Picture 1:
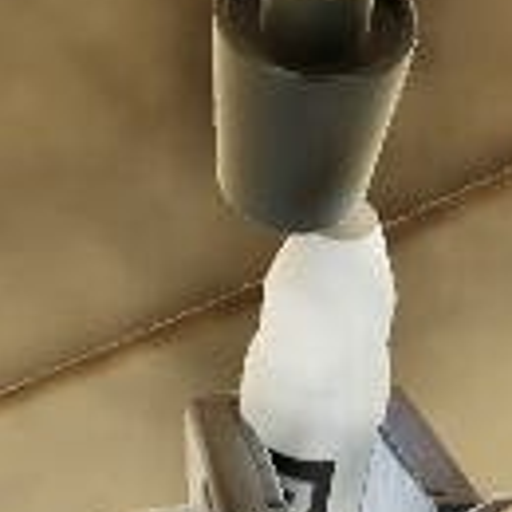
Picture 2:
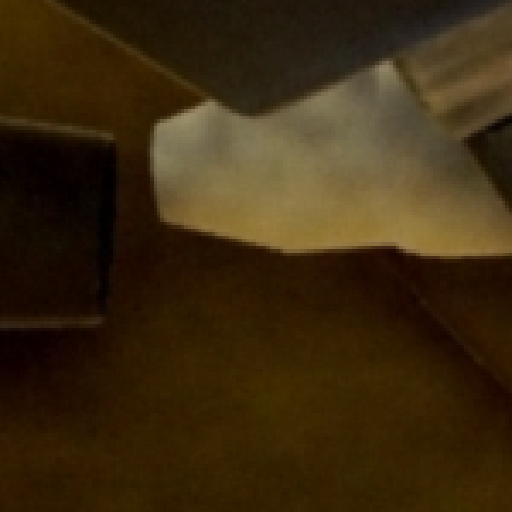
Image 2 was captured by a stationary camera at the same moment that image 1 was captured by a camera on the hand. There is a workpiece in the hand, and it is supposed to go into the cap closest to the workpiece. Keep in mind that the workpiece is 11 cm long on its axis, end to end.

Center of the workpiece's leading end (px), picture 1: [340, 217]
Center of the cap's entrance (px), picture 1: [291, 179]
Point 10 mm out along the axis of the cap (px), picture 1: [281, 242]
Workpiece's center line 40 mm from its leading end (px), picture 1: [301, 470]
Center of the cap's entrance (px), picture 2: [103, 228]
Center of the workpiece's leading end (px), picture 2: [161, 172]
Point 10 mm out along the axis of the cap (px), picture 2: [228, 236]
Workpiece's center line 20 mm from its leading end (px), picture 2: [406, 153]
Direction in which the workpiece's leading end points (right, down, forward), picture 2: [-0.99, 0.08, 0.15]
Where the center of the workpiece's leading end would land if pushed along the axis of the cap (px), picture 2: [110, 169]
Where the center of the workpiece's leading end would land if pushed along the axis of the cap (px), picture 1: [346, 190]
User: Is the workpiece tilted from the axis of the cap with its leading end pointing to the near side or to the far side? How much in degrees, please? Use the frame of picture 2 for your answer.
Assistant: Far side, 7.0°
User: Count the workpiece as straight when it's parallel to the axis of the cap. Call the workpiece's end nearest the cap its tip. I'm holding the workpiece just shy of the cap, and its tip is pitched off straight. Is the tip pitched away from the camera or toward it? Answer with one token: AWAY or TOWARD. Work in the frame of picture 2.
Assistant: AWAY
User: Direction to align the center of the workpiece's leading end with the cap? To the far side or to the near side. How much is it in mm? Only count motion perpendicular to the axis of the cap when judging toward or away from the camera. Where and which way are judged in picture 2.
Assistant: Near side, 3.2 mm
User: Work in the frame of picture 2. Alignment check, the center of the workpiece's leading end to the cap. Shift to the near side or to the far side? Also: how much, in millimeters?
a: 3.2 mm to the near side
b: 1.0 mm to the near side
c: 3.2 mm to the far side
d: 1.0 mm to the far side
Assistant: a
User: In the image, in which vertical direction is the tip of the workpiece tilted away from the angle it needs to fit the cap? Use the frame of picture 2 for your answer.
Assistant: Down
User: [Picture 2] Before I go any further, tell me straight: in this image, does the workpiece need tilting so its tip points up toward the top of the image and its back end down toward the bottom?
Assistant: Yes
